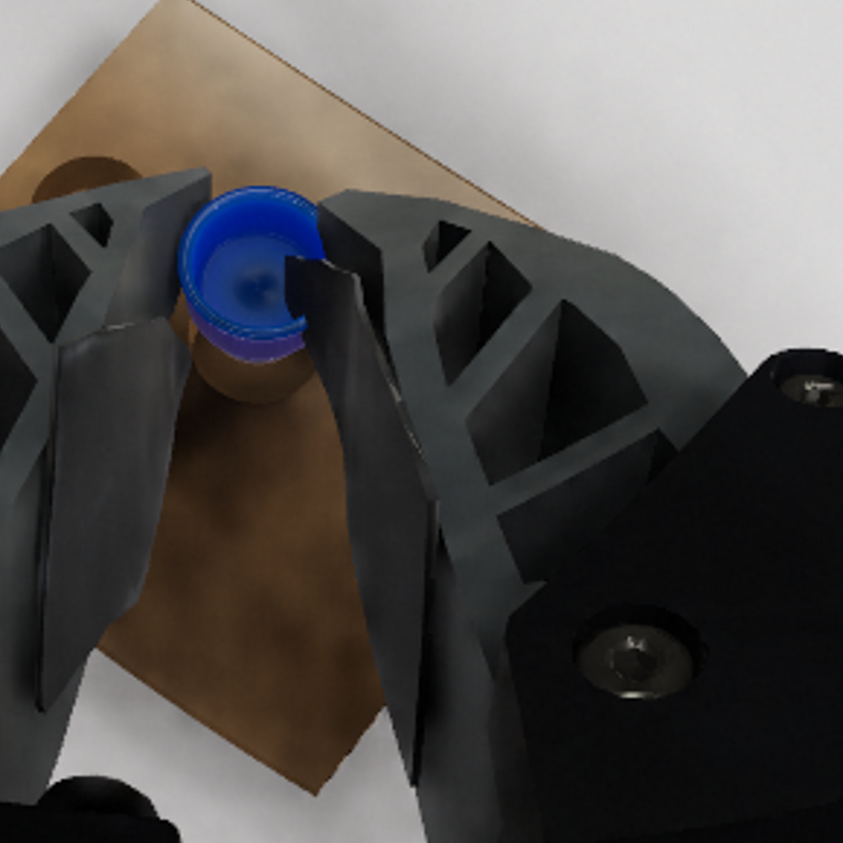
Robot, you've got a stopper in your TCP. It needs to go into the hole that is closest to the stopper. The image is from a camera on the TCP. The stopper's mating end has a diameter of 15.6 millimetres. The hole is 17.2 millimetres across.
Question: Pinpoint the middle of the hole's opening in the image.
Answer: (256,336)
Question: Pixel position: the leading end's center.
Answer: (257,318)
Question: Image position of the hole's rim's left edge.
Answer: (188,334)
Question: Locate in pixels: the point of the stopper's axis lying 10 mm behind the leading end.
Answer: (259,290)
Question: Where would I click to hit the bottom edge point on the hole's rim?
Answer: (255,402)
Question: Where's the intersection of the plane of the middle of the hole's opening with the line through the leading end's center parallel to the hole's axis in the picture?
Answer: (256,344)
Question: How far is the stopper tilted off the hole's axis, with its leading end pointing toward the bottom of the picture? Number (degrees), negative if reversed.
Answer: 5
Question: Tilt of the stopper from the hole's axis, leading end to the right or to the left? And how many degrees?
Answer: 1 degree left
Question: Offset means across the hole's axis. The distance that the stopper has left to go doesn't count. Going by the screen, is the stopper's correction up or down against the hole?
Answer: The correction is up on the screen.
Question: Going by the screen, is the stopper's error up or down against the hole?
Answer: The error is down on the screen.
